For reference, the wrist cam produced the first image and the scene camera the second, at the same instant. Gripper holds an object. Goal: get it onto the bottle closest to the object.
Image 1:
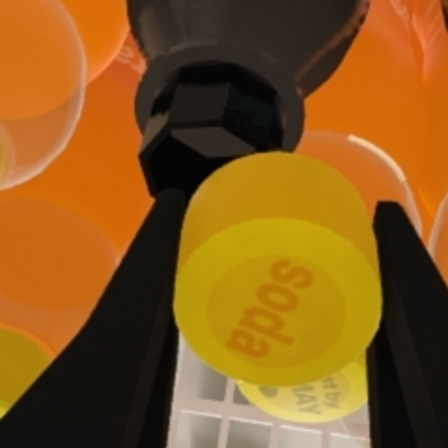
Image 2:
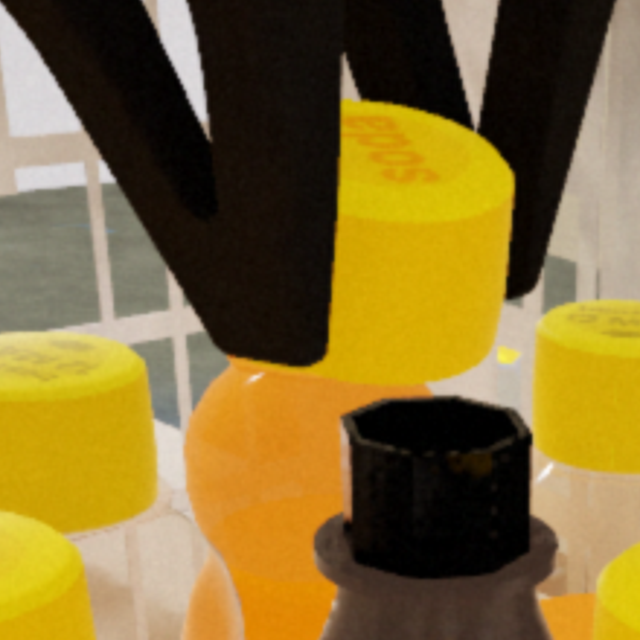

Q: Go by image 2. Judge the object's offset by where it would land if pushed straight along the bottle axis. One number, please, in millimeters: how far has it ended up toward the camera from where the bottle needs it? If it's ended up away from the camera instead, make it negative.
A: +10.6 mm
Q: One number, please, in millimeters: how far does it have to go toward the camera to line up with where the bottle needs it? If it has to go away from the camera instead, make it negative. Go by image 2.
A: -10.6 mm
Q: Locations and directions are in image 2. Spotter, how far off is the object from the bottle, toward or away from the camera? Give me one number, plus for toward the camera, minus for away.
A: +10.6 mm
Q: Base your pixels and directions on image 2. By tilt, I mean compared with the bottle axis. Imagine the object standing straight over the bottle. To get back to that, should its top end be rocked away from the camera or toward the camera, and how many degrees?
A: Away from the camera, 12 degrees.
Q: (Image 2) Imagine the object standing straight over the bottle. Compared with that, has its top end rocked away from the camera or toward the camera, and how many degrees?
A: Toward the camera, 12 degrees.
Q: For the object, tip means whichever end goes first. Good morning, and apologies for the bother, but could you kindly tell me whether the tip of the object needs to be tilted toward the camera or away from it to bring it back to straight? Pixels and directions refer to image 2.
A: Toward
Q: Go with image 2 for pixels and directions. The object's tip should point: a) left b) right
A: b
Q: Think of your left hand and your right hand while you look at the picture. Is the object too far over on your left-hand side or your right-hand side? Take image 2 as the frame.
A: It's too far over on the left-hand side.
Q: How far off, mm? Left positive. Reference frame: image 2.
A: 7.3 mm
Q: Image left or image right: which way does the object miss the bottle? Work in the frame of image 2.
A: Image left
